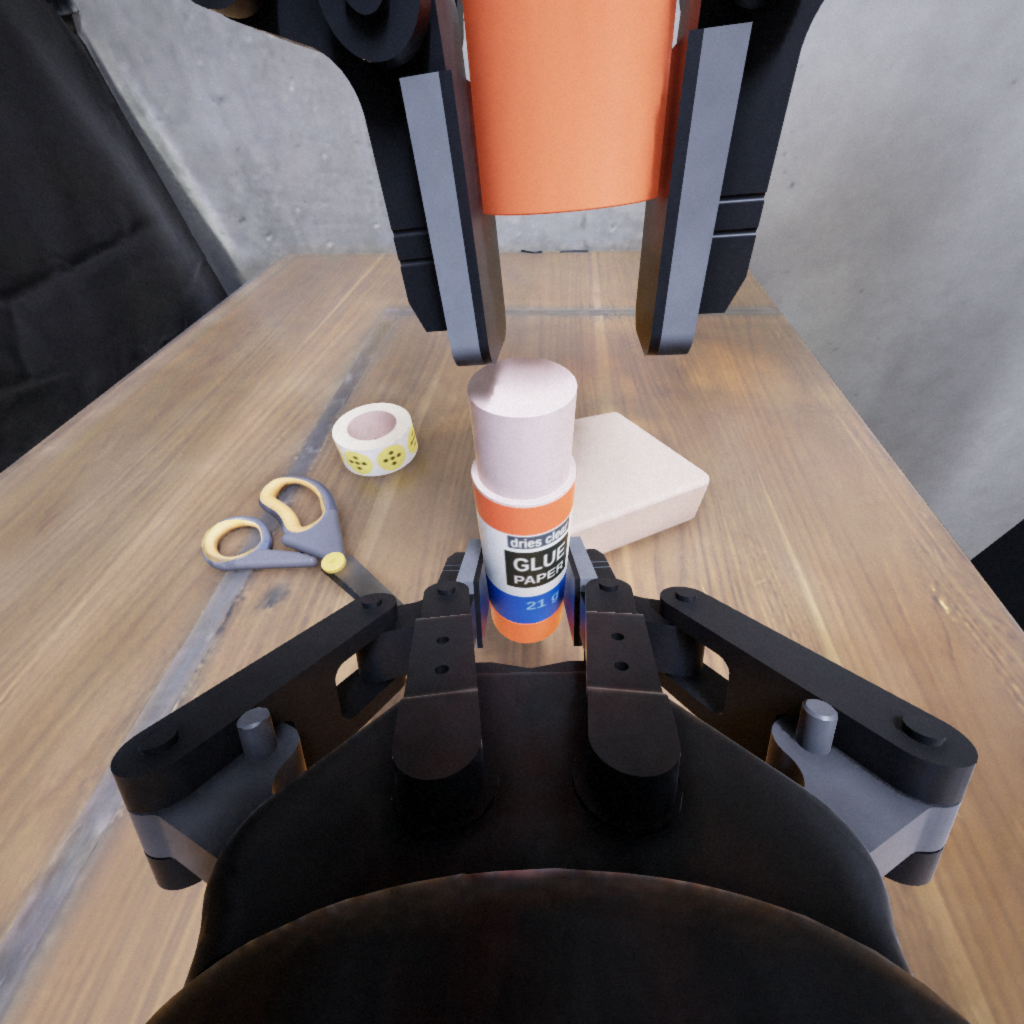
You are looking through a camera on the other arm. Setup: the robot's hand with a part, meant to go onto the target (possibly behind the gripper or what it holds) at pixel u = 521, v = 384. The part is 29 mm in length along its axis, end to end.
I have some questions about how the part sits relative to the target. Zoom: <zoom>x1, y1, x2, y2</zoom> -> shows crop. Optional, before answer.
<zoom>320, 0, 950, 630</zoom>
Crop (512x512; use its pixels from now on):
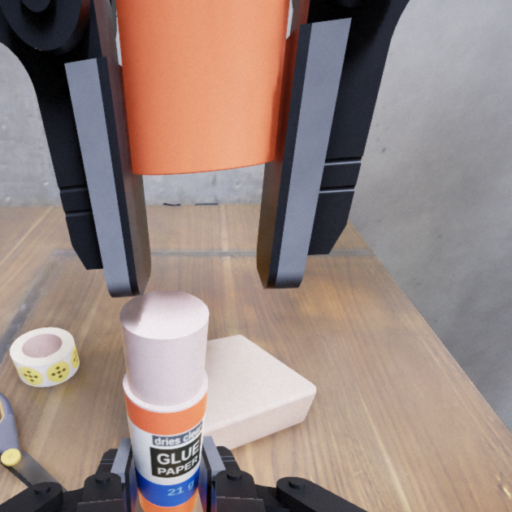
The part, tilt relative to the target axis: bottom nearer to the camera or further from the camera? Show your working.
If it were straight, the part would be seen about 78° from end-on
It's seen about 86° from end-on
Its top leans 86 - 78 = 8° further from the camera, so its bottom points nearer to the camera
Answer: nearer
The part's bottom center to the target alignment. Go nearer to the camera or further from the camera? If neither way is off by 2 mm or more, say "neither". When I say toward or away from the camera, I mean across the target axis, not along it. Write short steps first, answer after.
Bottom at [201, 165], target at [164, 312]
Gap along the axis ≈ 32.4 mm
Pushed straight on, it lands at [194, 313]
Its miss has a component of 1.1 px nearer to the camera
Scale that way ≈ 2.06 px/mm
Offset = 1.1 / 2.06 = 0.5 mm
Answer: neither
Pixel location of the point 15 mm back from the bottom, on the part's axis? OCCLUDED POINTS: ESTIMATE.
[201, 56]
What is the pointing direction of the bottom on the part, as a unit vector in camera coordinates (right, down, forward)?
[0.08, 0.77, 0.63]
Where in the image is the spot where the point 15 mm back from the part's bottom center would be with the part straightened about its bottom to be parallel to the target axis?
[207, 54]
